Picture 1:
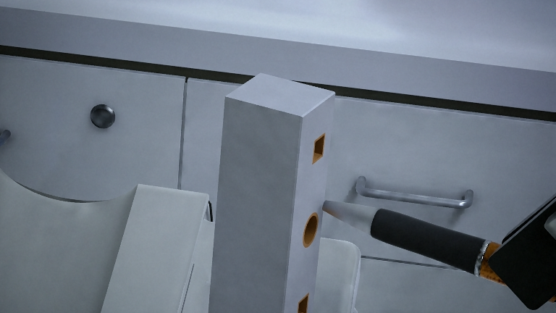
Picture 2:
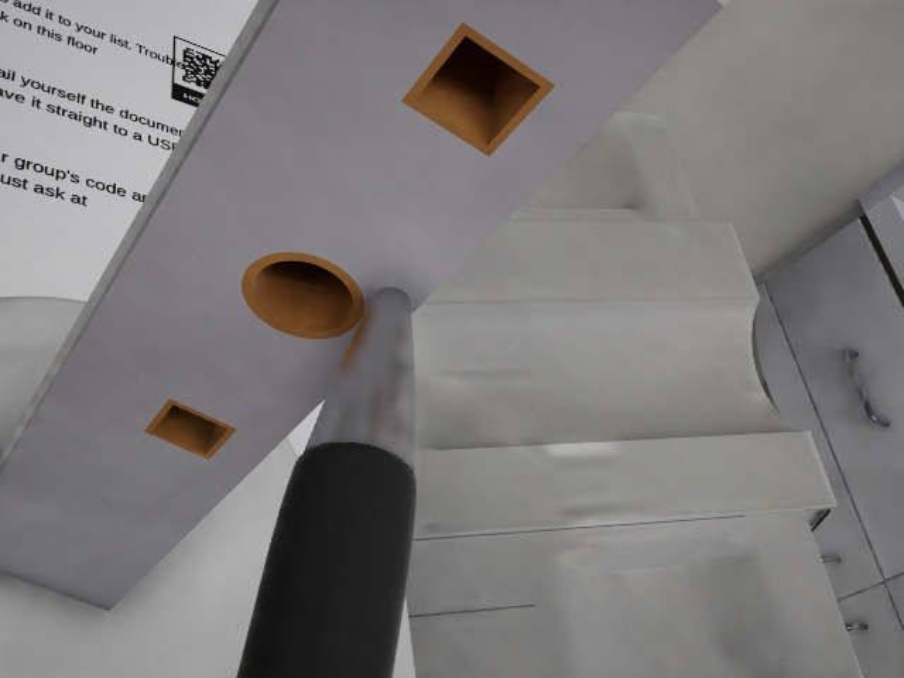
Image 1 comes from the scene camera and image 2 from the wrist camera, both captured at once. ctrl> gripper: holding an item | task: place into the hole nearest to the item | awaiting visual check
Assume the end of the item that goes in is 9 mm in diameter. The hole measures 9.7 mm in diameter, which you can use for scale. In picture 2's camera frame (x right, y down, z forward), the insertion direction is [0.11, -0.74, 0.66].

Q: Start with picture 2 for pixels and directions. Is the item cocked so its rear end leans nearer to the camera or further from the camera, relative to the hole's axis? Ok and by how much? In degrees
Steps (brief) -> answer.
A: Leading end at [392, 299]
20 mm back along its center line: [352, 492]
If it were straight, that would be at [353, 482]
The difference has a component of 10.5 px further from the camera
At about 6.76 px/mm, that's 10.5 / 6.76 = 1.6 mm
Its rear end leans asin(1.6 / 20) = 5° that way, so its leading end points nearer to the camera
=> 5° further

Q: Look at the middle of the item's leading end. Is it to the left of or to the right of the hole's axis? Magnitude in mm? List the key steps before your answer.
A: Leading end at [392, 299], hole at [303, 297]
Gap along the axis ≈ 1.4 mm
Pushed straight in, it lands at [394, 288]
Its miss has a component of 86.5 px to the right
Scale that way ≈ 10.66 px/mm
Offset = 86.5 / 10.66 = 8.1 mm
=> 8.1 mm right

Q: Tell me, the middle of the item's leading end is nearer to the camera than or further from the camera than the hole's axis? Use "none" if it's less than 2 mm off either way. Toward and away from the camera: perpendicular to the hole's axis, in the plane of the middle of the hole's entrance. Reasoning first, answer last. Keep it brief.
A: Picture 2: leading end at [392, 299], hole at [303, 297]
Picture 1: leading end at [324, 205], hole at [310, 230]
Let g be the gap along the axis, d the offset away from picture 2's camera, and s the offset to the right in picture 2
s ≈ 8.1 mm
In picture 2 it looks -2.2 mm out along the axis: 0.75 g + 0.66 d - 0.04 s = -2.2
In picture 1 it looks -9.0 mm across the axis (down is positive): 0.68 d - 0.73 s = -9.0
Solving: g = 1.5 mm, d = -4.5 mm
=> Nearer
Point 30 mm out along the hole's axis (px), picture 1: [395, 254]
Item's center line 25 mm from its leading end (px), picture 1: [395, 228]
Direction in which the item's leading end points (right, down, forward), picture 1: [-0.90, -0.30, 0.31]
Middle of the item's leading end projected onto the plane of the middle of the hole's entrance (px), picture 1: [320, 204]
